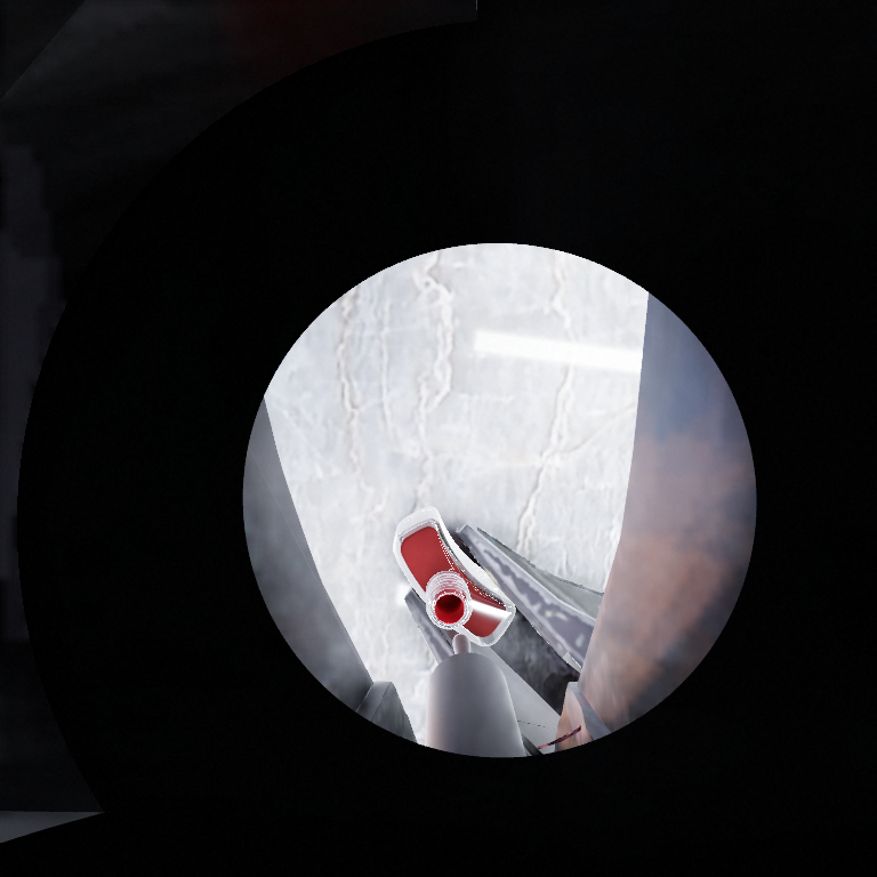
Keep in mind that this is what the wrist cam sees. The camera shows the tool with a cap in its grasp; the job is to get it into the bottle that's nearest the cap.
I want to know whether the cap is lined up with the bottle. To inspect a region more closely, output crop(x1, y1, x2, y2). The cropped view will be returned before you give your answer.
crop(390, 570, 550, 730)
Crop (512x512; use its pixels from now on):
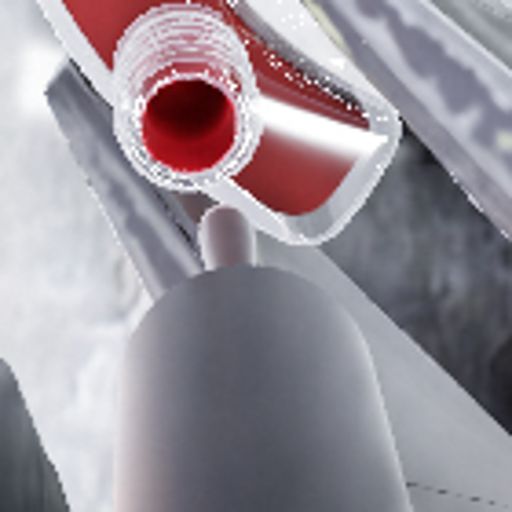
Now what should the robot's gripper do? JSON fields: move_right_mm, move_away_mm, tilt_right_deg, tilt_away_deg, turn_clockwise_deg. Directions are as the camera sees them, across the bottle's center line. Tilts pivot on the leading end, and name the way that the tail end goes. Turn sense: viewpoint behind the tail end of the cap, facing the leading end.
{"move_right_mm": -2.2, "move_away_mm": -3.0, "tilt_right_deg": 0, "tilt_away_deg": 2, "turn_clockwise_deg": 0}
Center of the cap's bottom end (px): (225, 226)
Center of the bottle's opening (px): (189, 125)
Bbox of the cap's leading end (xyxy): [199, 199, 252, 252]
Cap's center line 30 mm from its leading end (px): (248, 434)
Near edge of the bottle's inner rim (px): (185, 79)
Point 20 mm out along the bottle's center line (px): (194, 231)
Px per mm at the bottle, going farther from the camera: 12.4
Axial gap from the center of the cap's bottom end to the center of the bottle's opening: 12.6 mm
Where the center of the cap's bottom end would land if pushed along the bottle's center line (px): (219, 160)
